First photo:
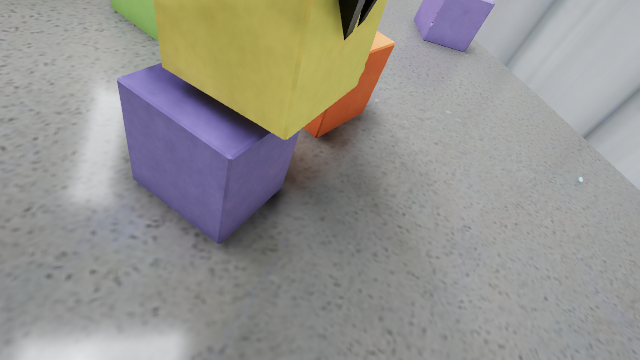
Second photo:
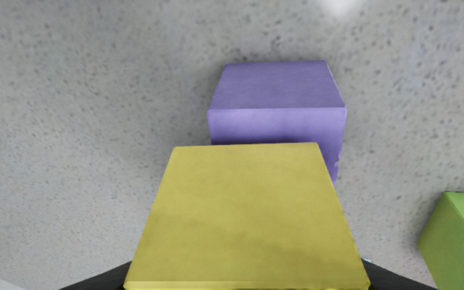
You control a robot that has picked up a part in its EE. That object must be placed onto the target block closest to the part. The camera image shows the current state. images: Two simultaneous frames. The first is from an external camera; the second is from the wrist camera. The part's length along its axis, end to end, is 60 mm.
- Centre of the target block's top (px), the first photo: (220, 91)
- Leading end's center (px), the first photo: (268, 77)
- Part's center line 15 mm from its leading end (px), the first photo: (272, 40)
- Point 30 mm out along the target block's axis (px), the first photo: (227, 16)
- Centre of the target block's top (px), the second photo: (274, 159)
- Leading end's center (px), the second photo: (246, 195)
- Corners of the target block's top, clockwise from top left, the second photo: (205, 109), (349, 107), (333, 202), (218, 199)
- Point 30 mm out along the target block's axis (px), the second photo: (275, 210)
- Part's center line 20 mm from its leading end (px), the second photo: (247, 230)
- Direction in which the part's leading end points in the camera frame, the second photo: [0.04, -0.54, 0.84]
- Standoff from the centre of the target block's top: 9 mm
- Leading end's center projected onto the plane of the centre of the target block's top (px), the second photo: (248, 181)
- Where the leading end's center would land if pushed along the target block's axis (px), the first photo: (264, 95)
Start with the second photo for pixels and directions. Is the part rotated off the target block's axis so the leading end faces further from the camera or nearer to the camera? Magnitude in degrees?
1° further
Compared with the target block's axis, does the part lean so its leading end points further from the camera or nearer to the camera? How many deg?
1° further
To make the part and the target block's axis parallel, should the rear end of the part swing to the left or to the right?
Left
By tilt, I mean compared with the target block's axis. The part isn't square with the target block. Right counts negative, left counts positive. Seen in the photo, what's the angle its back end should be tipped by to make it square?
4°
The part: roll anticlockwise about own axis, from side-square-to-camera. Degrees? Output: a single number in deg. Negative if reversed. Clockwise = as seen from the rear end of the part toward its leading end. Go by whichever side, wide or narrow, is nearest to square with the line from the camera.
2
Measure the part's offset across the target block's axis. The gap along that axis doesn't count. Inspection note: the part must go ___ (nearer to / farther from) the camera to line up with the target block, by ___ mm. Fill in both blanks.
Nearer to, 14 mm
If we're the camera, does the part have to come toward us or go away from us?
toward us
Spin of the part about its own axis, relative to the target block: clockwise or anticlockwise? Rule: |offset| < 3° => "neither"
neither
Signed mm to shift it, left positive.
-11 mm
